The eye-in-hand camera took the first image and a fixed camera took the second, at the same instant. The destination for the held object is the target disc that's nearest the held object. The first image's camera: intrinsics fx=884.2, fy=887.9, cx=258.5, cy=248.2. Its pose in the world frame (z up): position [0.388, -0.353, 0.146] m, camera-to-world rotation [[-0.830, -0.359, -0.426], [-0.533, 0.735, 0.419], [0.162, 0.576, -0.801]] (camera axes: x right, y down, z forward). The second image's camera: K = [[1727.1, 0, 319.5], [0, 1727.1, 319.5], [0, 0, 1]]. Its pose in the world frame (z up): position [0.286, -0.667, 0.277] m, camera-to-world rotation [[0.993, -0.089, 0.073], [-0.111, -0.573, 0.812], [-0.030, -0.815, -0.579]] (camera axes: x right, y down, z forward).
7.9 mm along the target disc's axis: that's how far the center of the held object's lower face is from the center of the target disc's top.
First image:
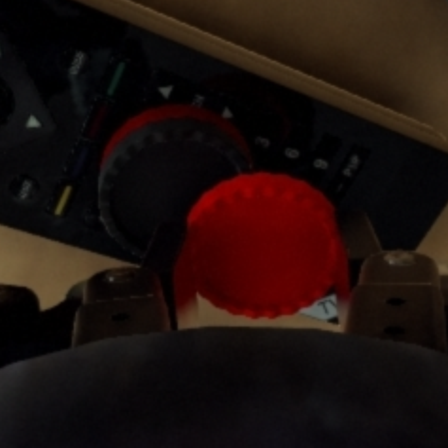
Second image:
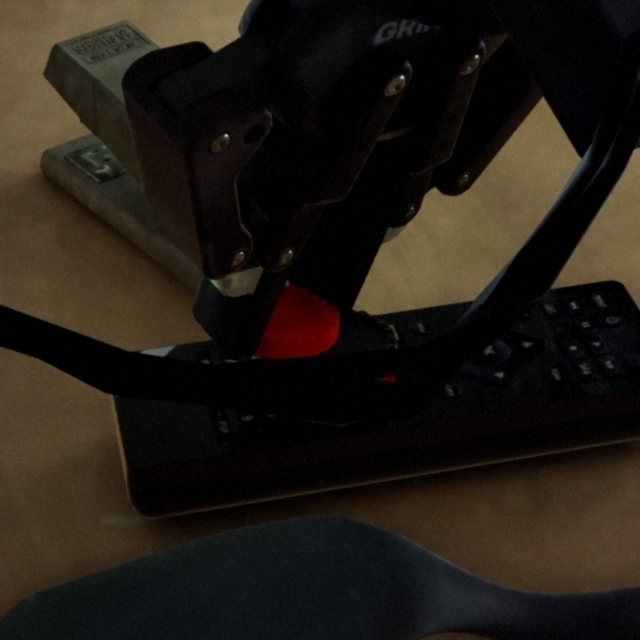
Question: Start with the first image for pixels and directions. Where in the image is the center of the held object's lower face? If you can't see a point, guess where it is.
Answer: (262, 239)
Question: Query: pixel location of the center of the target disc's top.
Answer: (179, 201)
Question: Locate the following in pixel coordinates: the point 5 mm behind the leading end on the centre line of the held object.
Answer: (263, 253)
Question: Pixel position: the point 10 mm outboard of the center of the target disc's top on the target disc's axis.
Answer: (183, 228)
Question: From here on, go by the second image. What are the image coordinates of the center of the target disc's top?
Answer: (338, 340)
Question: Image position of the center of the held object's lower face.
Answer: (278, 331)
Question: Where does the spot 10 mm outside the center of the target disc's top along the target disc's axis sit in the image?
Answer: (337, 311)
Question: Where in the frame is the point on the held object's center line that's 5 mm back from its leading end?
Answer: (279, 315)
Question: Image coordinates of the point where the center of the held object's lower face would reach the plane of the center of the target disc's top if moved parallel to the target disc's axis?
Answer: (280, 353)
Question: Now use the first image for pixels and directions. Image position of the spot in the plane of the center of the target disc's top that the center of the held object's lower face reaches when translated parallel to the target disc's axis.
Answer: (256, 218)
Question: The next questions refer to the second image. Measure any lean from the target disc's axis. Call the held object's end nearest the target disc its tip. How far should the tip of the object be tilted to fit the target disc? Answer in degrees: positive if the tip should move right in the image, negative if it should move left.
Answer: +6°
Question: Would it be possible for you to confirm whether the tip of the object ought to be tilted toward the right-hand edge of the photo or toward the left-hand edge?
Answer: It ought to be tilted toward the right-hand edge.
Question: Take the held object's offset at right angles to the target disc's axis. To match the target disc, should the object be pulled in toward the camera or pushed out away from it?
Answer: Pushed out
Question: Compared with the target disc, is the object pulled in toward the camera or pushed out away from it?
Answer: Pulled in
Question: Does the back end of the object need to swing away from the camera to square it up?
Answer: No
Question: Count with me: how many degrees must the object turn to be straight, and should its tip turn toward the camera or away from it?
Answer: 6 degrees, away from the camera.
